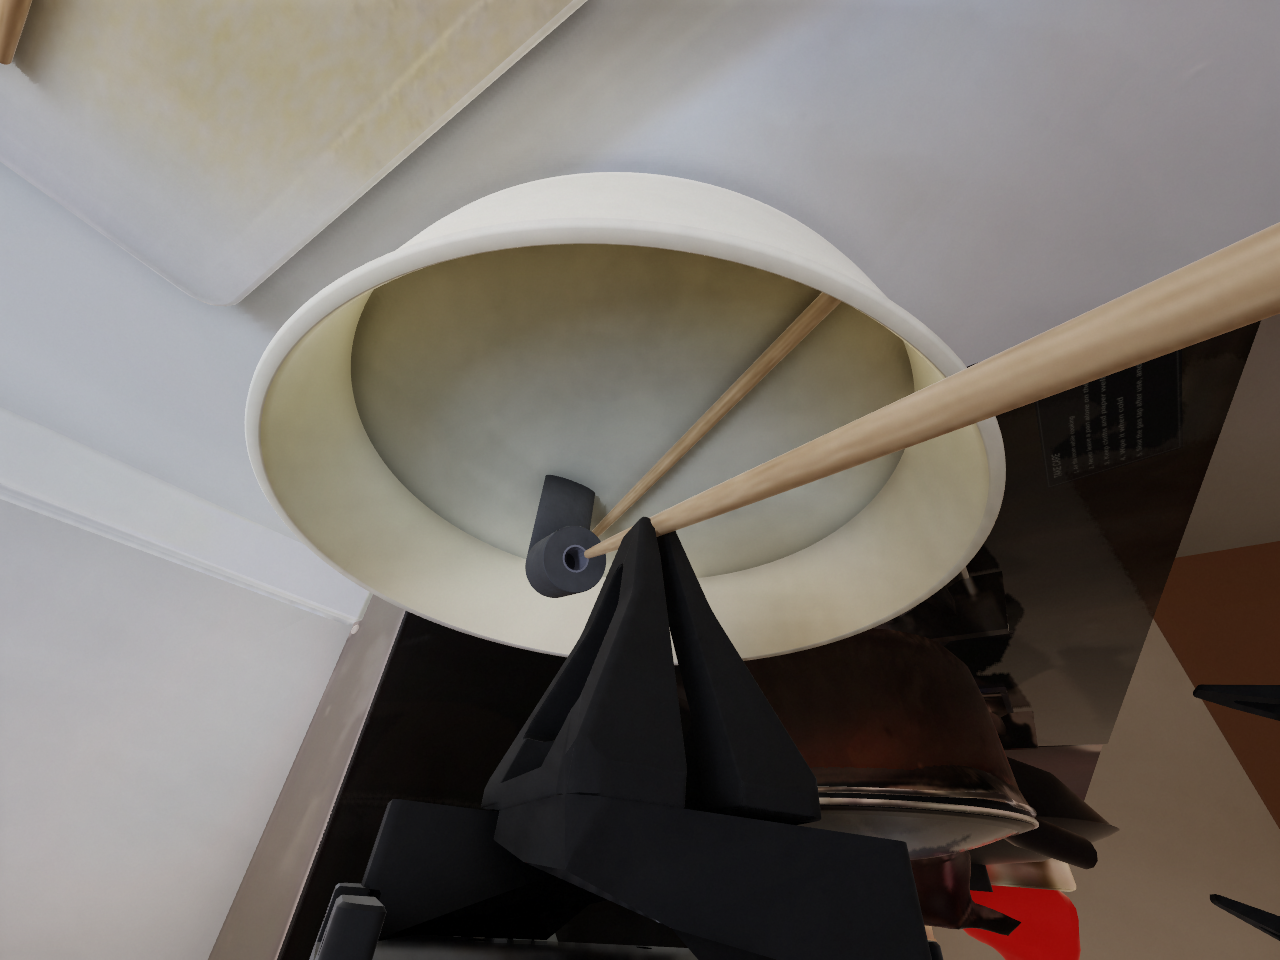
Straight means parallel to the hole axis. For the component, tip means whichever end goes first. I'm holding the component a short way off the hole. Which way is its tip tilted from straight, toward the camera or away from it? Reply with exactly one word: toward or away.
away
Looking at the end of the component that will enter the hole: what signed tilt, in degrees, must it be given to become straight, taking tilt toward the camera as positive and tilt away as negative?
4°
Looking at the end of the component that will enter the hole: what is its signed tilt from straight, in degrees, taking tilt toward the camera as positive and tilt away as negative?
-4°
